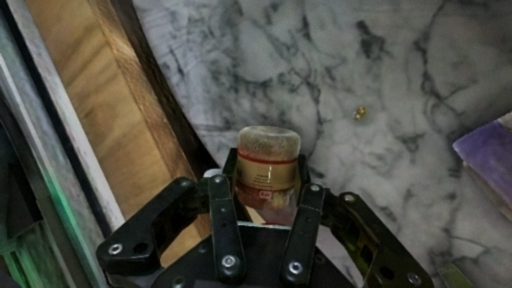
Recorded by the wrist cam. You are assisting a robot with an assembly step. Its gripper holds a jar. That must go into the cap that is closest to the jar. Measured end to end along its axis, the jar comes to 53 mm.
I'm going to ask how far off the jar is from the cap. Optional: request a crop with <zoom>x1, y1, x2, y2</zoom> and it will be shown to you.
<zoom>170, 78, 380, 288</zoom>
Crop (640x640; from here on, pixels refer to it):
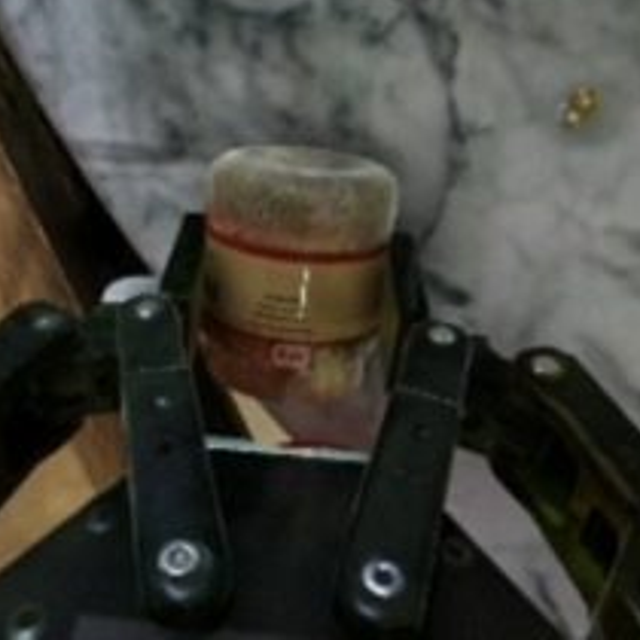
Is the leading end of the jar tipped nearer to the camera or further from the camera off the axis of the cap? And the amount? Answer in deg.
3 degrees further
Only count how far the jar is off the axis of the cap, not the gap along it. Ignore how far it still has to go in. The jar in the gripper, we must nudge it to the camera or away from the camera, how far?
Away from the camera, 3.2 mm.
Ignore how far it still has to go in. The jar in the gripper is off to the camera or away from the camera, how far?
To the camera, 3.2 mm.
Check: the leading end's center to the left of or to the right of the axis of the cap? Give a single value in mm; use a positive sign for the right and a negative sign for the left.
-14.0
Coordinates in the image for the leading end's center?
[283, 364]
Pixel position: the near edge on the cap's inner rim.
[320, 529]
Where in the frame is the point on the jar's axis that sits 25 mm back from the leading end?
[293, 272]
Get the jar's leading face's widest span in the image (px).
155
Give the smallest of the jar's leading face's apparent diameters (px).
71
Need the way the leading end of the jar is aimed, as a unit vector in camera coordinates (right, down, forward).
[-0.09, 0.96, 0.25]
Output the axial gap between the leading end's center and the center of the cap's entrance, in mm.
32.9
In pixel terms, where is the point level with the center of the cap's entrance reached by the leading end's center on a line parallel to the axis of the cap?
[269, 480]
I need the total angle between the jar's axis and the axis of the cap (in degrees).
3
